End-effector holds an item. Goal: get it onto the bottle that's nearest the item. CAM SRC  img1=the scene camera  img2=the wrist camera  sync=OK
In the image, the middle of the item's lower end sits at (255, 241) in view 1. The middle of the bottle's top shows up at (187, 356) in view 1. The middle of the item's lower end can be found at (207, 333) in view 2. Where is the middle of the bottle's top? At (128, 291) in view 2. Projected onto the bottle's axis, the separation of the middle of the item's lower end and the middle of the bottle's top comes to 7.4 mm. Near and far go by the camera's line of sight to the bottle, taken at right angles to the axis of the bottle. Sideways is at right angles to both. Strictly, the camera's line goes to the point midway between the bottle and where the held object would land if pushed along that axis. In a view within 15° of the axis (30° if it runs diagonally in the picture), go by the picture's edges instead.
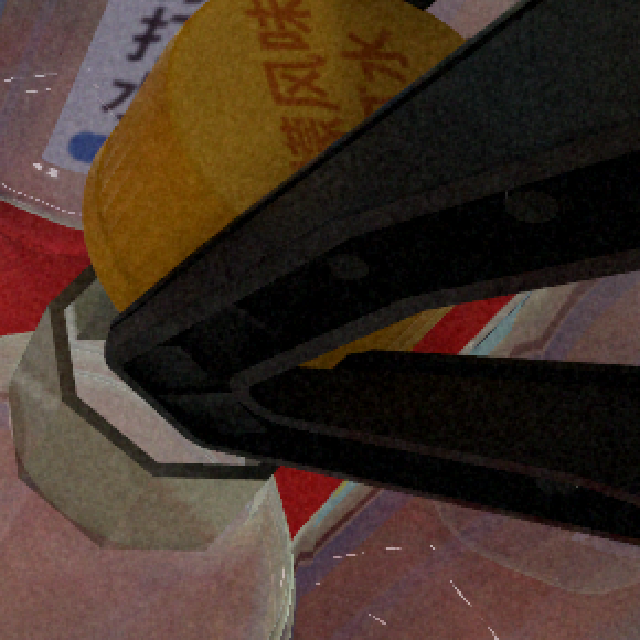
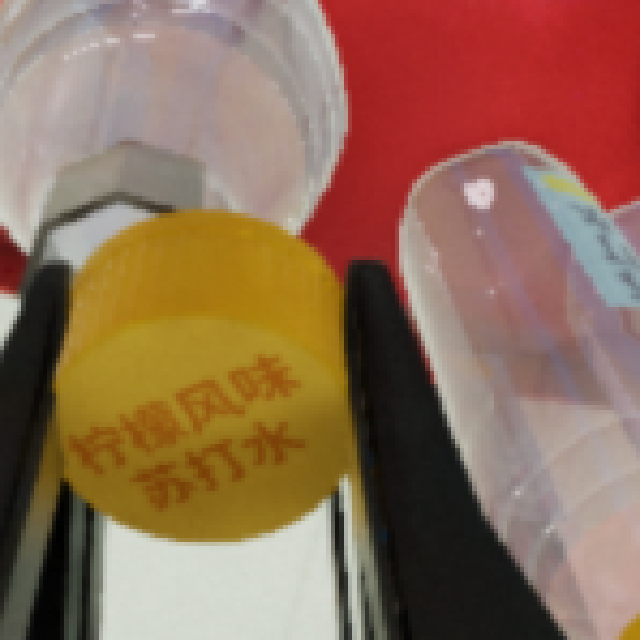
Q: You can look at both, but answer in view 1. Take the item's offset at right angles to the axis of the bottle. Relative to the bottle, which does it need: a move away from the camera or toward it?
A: toward

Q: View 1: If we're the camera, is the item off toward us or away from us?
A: away from us

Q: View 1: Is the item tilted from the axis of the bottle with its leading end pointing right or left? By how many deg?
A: 3° left

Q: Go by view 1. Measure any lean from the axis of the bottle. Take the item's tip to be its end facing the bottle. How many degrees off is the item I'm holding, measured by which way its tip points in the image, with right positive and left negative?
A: -3°

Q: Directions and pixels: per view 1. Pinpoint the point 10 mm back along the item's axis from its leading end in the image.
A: (305, 178)

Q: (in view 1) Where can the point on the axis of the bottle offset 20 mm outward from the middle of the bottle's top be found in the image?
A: (272, 231)

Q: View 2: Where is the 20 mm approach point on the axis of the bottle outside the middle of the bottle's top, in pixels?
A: (113, 388)

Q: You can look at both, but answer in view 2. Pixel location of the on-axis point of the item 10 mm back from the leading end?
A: (204, 387)

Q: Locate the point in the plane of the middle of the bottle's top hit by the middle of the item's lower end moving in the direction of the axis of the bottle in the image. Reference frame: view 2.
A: (207, 299)

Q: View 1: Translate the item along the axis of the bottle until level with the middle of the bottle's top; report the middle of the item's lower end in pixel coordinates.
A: (225, 285)
